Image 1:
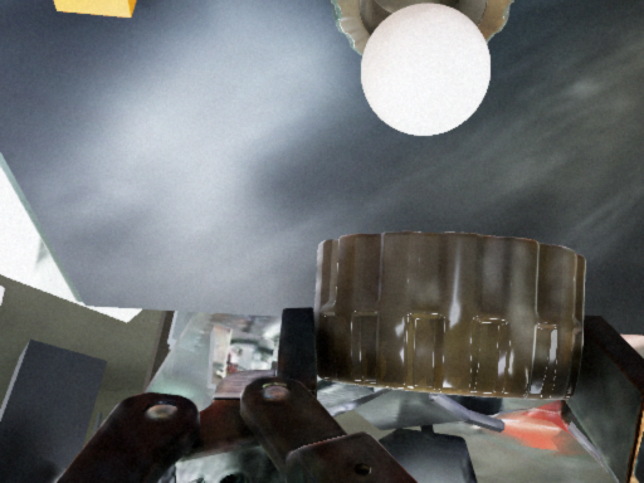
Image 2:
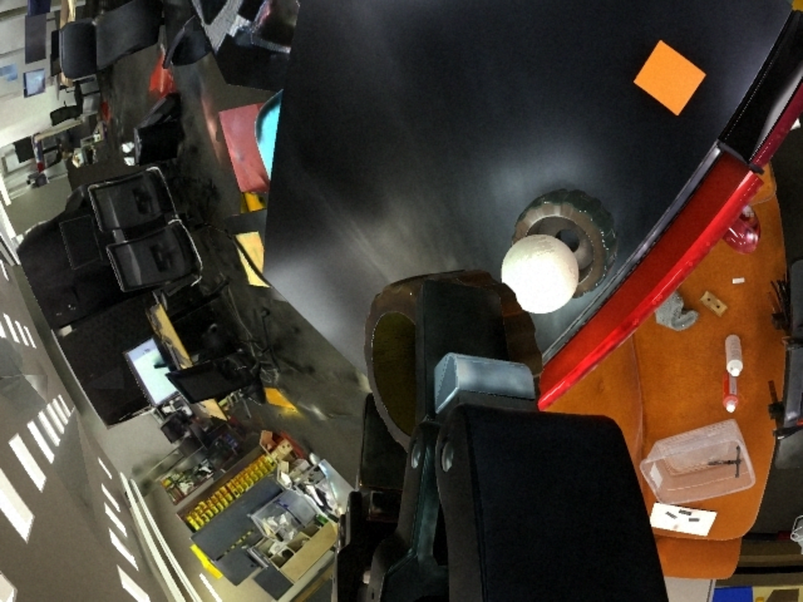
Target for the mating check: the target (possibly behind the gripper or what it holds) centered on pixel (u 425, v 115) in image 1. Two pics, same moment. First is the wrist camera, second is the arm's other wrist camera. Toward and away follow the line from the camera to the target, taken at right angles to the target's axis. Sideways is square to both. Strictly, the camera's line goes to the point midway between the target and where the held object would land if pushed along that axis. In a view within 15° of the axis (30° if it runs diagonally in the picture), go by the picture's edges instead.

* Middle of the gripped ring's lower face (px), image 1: (446, 253)
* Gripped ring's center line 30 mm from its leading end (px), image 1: (440, 381)
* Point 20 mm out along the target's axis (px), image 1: (425, 170)
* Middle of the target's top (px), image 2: (527, 290)
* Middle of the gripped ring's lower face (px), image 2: (477, 355)
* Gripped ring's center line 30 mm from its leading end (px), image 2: (405, 374)
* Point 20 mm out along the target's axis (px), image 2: (510, 310)
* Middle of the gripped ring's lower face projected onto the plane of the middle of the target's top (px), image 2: (523, 298)
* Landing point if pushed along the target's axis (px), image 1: (443, 114)
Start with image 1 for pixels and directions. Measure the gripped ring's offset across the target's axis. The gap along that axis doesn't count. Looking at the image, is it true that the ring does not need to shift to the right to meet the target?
Yes
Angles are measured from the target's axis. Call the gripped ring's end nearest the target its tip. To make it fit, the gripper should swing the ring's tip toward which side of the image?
Left
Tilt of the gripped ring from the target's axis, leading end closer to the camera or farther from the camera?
Closer
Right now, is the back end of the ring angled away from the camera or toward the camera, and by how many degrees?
Away from the camera, 26 degrees
